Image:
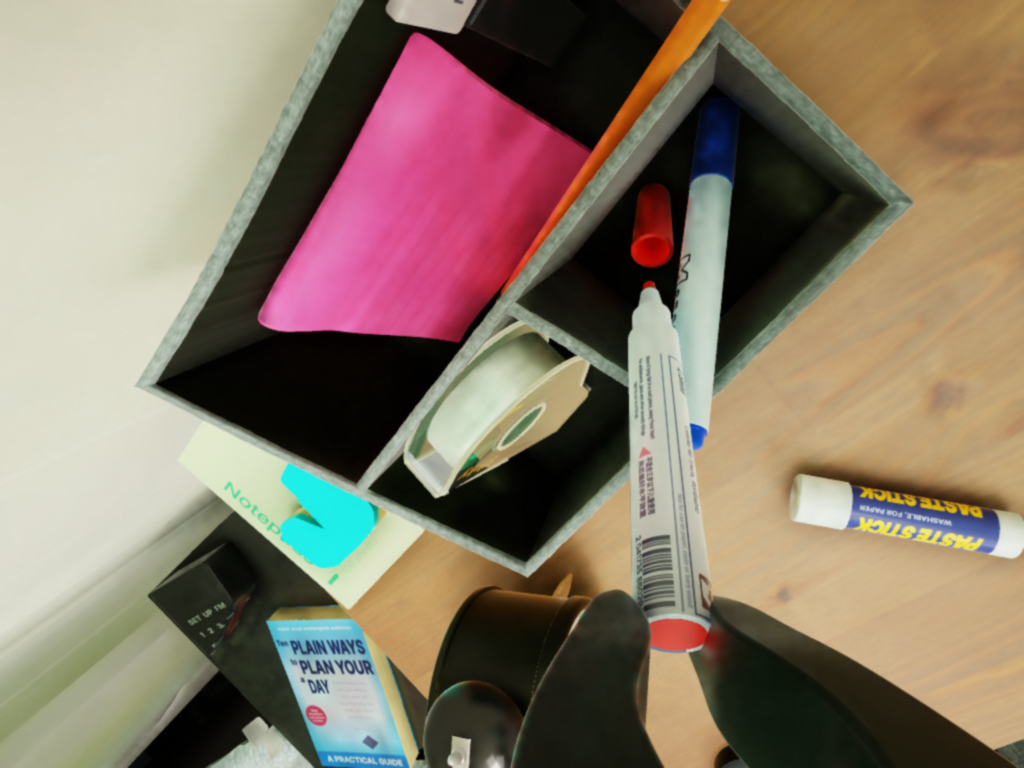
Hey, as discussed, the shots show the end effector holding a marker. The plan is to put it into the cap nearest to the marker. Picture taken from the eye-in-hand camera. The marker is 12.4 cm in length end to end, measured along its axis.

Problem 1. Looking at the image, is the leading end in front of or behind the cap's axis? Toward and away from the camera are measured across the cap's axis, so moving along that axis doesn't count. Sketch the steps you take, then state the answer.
Leading end at (649, 284), cap at (652, 251)
Gap along the axis ≈ 23.0 mm
Pushed straight in, it lands at (650, 243)
Its miss has a component of 7.9 px toward the viewer
Scale that way ≈ 2.26 px/mm
Offset = 7.9 / 2.26 = 3.5 mm
=> In front
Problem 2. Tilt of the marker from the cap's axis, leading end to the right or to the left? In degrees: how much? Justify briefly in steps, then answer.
Leading end at (649, 284)
50 mm back along its center line: (656, 385)
If it were straight, that would be at (644, 396)
The difference has a component of 11.0 px to the right
At about 3.57 px/mm, that's 11.0 / 3.57 = 3.1 mm
Its rear end leans asin(3.1 / 50) = 4° that way, so its leading end points to the left
=> Left, 4°
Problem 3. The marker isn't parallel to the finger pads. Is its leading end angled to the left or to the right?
Right
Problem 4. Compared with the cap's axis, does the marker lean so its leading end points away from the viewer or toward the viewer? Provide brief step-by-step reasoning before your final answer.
If it were straight, the marker would be seen about 40° from end-on
It's seen about 35° from end-on
Its rear end leans 40 - 35 = 5° toward the viewer, so its leading end points away from the viewer
=> Away
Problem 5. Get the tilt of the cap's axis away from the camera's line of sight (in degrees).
37°
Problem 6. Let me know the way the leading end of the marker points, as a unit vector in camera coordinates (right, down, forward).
[0.11, -0.68, 0.72]
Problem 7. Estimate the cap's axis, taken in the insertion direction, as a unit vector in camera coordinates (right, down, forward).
[0.16, -0.74, 0.65]
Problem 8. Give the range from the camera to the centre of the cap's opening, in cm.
25.3 cm
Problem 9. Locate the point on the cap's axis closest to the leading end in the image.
(650, 292)
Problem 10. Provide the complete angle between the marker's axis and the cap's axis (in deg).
6°
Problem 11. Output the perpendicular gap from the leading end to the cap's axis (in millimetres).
3.6 mm
